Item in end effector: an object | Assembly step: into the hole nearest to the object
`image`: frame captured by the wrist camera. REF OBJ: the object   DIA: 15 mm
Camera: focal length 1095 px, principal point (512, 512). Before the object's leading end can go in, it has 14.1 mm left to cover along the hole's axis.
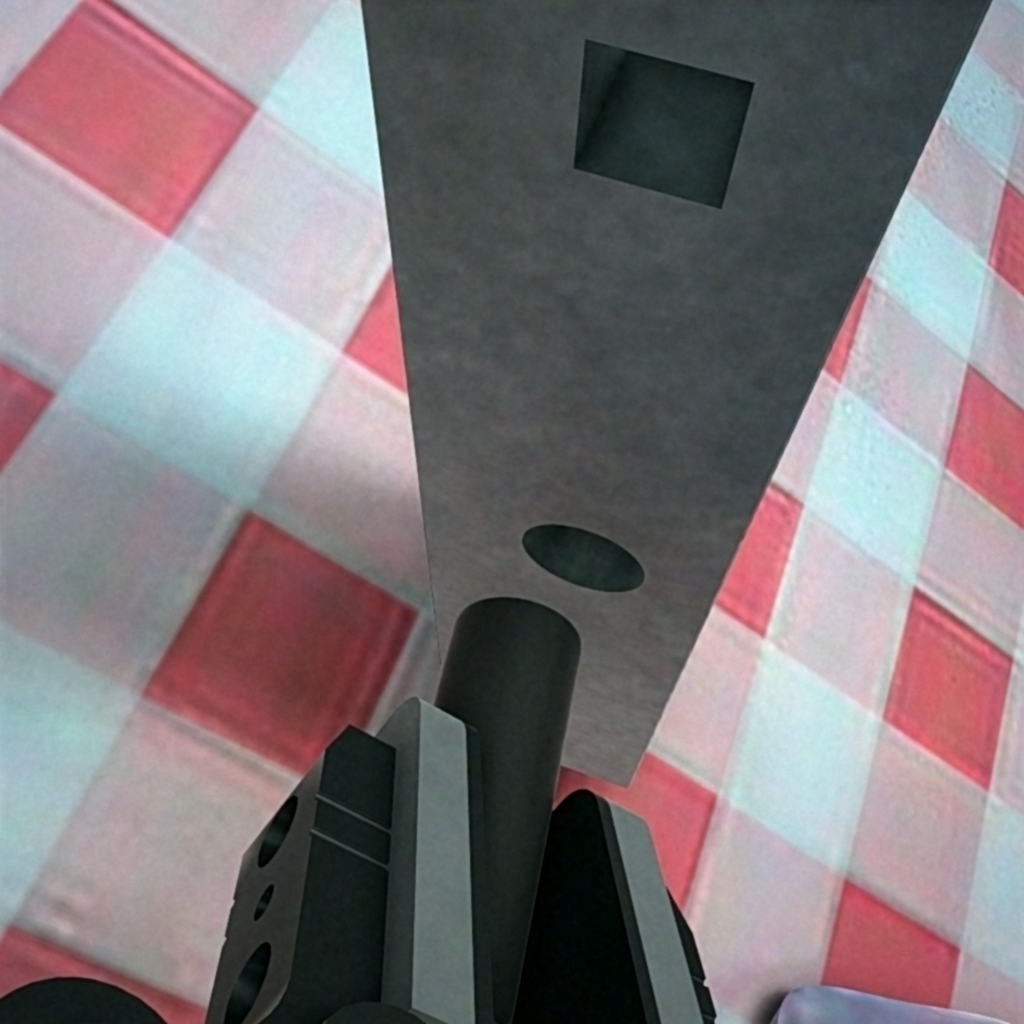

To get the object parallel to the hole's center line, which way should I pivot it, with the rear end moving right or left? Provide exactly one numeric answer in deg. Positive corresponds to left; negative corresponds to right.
7
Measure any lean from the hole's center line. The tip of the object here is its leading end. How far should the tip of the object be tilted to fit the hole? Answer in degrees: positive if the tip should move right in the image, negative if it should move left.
+7°
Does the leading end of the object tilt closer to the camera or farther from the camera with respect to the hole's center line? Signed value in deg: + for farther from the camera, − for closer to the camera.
16
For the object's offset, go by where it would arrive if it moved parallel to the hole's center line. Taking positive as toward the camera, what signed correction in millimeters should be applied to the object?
-3.9 mm
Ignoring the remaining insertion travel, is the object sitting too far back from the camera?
No.
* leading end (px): (517, 638)
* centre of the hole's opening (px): (582, 559)
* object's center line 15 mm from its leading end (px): (492, 751)
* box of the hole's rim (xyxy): [522, 524, 644, 592]
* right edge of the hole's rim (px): (643, 582)
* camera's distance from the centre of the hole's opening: 13.6 cm
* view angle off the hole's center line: 65°
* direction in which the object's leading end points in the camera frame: [0.18, -0.72, 0.67]
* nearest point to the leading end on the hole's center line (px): (545, 661)
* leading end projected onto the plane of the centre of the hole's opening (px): (557, 535)
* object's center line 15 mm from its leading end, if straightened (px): (471, 759)
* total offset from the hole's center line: 5.6 mm
